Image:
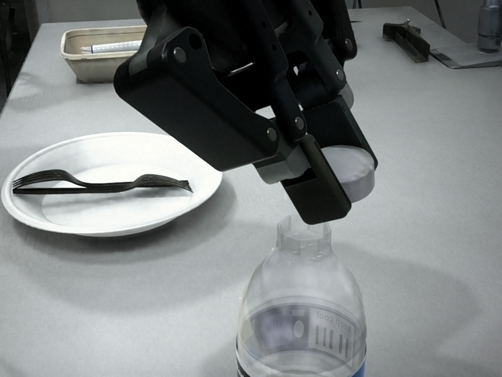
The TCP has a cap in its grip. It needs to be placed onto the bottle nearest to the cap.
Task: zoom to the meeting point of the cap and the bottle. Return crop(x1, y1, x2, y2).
crop(230, 120, 430, 320)
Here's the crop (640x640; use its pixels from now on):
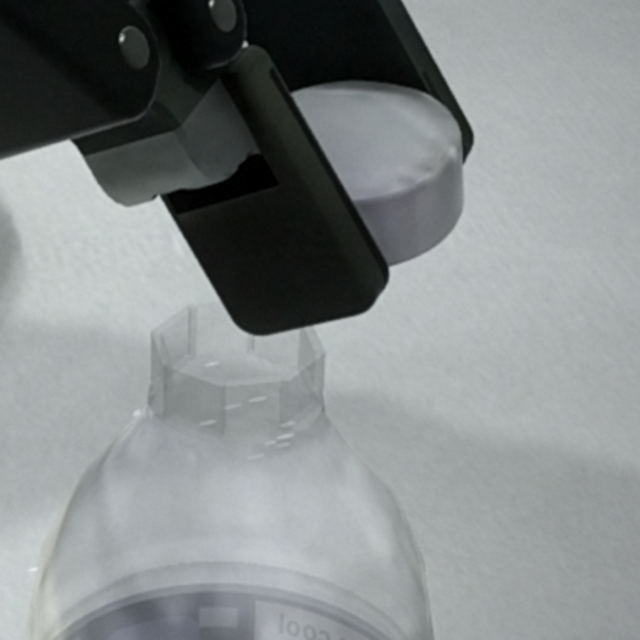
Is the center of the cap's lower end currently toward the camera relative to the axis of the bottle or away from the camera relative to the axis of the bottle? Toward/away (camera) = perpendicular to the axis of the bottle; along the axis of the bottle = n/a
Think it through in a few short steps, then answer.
Bottom at (353, 210), bottle at (237, 341)
Gap along the axis ≈ 19.3 mm
Pushed straight on, it lands at (346, 335)
Its miss has a component of 10.9 px away from the camera
Scale that way ≈ 3.66 px/mm
Offset = 10.9 / 3.66 = 3.0 mm
So: away
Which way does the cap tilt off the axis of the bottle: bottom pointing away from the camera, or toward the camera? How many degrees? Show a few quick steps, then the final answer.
If it were straight, the cap would be seen about 63° from end-on
It's seen about 55° from end-on
Its top leans 63 - 55 = 8° toward the camera, so its bottom points away from the camera
So: away, 8°
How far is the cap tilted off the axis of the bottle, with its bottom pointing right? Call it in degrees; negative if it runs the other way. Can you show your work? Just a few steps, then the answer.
Bottom at (353, 210)
10 mm back along its center line: (348, 148)
If it were straight, that would be at (356, 143)
The difference has a component of 8.4 px left
At about 7.61 px/mm, that's 8.4 / 7.61 = 1.1 mm
Its top leans asin(1.1 / 10) = 6° that way, so its bottom points right
So: 6
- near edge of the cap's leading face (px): (354, 276)
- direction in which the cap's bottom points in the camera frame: [0.14, 0.82, 0.56]
